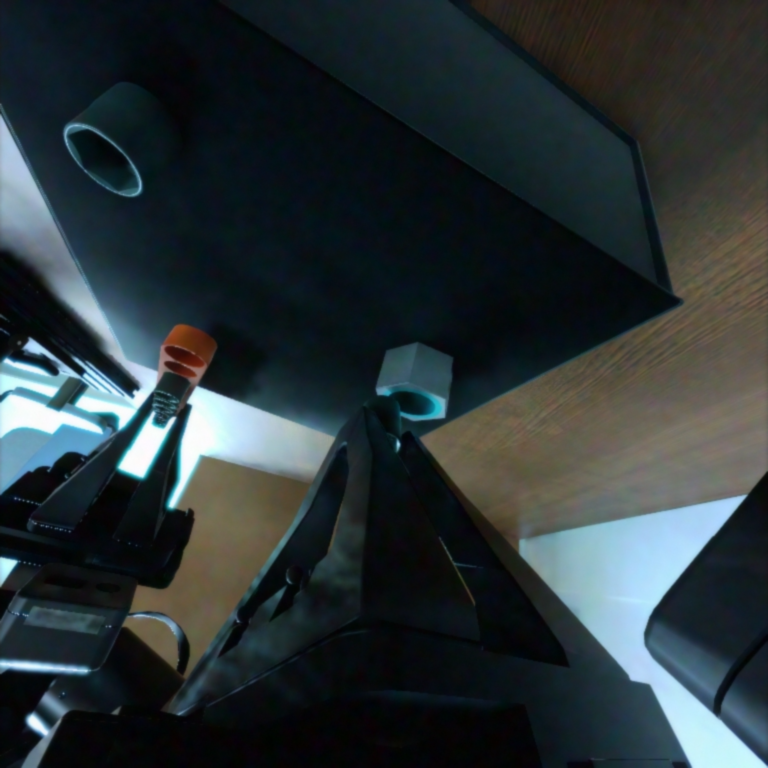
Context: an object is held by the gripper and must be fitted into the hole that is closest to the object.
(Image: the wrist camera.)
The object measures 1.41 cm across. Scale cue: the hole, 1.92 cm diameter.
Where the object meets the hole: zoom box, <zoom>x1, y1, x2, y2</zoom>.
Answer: <zoom>300, 280, 470, 450</zoom>
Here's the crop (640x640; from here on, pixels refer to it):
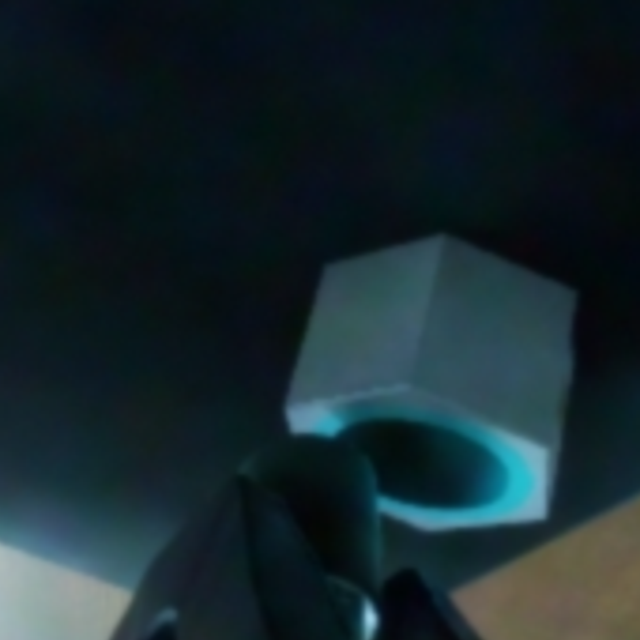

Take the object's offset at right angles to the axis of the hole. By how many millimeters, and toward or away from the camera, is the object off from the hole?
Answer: 3.0 mm toward the camera.

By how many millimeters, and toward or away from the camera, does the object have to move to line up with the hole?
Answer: 3.0 mm away from the camera.

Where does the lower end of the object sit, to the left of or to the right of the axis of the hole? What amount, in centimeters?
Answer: 1.07 cm left

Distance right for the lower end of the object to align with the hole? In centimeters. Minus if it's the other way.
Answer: 1.07

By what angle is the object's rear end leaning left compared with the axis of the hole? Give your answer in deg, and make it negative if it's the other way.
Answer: -12

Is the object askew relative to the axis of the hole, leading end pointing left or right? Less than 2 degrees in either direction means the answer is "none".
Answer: Left

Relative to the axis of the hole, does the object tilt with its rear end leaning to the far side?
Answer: No

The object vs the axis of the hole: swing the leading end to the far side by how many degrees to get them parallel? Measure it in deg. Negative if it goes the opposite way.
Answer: -26
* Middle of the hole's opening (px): [418, 466]
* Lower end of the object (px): [305, 485]
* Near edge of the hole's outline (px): [432, 424]
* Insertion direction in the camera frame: [0.23, -0.84, 0.48]
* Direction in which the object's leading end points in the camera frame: [-0.02, -0.59, 0.81]
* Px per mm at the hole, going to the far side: 4.4
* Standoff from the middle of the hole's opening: 0.66 cm
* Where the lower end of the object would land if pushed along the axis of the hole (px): [321, 428]
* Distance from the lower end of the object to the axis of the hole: 1.11 cm
